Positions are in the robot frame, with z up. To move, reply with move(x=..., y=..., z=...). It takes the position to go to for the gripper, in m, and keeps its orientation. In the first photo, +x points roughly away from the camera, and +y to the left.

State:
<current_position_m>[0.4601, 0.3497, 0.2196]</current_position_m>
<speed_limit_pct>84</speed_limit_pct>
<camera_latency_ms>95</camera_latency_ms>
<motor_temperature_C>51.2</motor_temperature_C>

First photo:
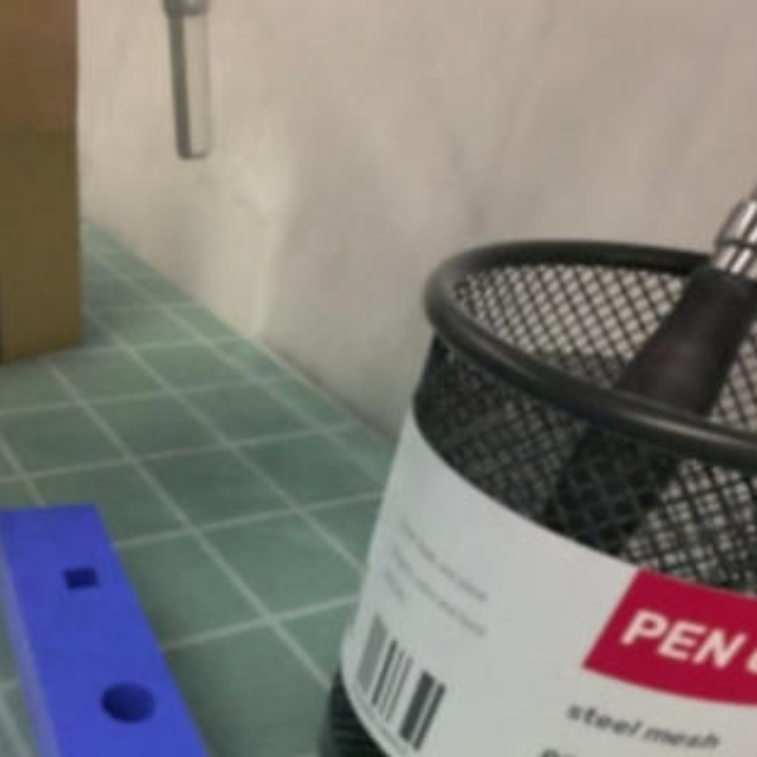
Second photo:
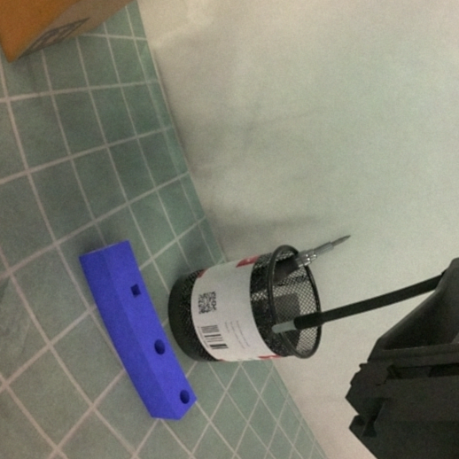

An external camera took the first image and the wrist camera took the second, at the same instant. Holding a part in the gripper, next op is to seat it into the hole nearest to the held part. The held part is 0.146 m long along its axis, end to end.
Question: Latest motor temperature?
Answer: 51.2 C
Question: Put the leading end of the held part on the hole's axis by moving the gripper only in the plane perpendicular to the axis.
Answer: move(x=0.4569, y=0.3533, z=0.2196)
